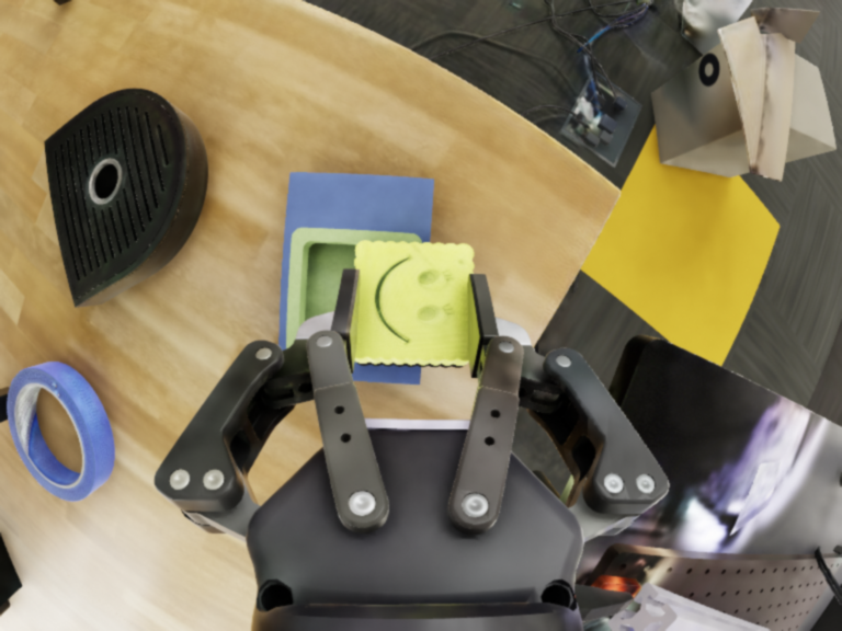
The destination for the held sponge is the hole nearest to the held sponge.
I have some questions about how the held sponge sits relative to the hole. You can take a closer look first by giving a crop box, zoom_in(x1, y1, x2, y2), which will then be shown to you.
zoom_in(300, 80, 700, 480)
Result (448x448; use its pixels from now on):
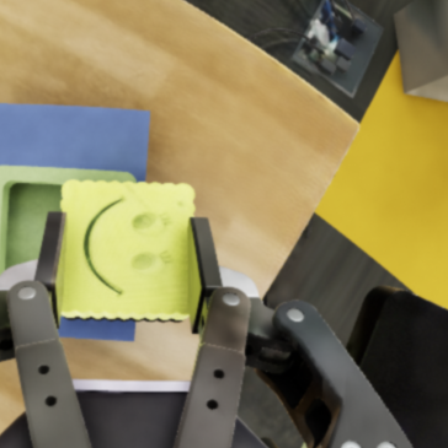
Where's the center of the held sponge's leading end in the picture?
(125, 259)
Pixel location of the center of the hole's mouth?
(58, 242)
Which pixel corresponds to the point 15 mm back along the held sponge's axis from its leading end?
(126, 249)
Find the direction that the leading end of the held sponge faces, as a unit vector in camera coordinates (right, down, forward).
[-0.05, 0.25, 0.97]
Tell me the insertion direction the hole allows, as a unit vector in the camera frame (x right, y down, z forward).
[-0.05, -0.09, 0.99]
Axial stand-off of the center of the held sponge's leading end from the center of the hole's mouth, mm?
Unclear when looking along the axis: probably 0 to 17 mm. A look from the side would help.
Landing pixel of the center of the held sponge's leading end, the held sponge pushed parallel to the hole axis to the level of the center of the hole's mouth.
(124, 257)
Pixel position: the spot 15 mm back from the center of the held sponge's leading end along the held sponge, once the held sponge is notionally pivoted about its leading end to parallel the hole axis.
(126, 263)
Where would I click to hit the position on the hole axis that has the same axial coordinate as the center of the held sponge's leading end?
(54, 243)
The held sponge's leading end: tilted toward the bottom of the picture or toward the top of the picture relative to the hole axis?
down
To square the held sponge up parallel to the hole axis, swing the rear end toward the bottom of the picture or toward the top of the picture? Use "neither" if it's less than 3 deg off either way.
down
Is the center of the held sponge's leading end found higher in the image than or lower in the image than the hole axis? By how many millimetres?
6.6 mm lower
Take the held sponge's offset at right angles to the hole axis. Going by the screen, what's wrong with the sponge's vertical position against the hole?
It's low
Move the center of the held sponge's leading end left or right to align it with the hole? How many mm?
28.5 mm left
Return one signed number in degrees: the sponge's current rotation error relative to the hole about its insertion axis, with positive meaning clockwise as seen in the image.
-2
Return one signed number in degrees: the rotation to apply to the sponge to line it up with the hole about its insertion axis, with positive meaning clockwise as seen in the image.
2
